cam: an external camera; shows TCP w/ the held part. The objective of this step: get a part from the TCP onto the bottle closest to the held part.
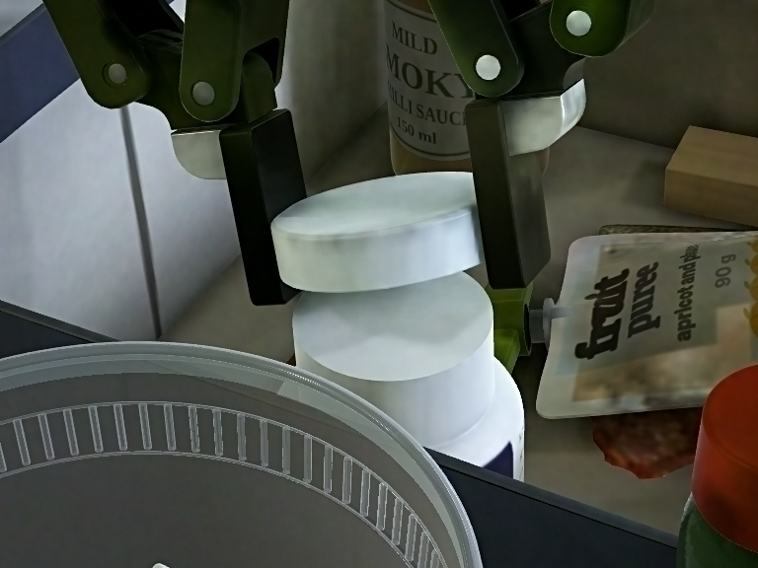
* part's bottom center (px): (394, 256)
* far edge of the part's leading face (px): (398, 227)
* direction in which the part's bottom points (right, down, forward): [0.17, 0.95, 0.27]
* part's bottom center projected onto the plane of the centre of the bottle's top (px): (396, 301)
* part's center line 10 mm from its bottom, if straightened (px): (392, 216)
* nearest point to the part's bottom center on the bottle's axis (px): (390, 270)

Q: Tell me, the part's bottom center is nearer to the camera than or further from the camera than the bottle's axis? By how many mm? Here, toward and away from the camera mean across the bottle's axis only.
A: further, 5 mm

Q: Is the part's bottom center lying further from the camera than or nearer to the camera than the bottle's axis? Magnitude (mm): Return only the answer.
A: further, 5 mm

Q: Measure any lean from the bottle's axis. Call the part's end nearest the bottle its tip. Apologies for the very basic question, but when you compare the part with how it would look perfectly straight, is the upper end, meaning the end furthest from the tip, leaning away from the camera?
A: Yes

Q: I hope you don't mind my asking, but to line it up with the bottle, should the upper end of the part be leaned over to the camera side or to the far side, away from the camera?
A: Camera side

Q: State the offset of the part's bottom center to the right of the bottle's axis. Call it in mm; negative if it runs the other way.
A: +1

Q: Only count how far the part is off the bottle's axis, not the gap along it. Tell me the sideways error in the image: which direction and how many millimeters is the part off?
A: Right, 1 mm

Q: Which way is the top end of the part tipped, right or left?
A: It's tipped left.

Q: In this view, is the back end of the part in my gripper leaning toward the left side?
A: Yes
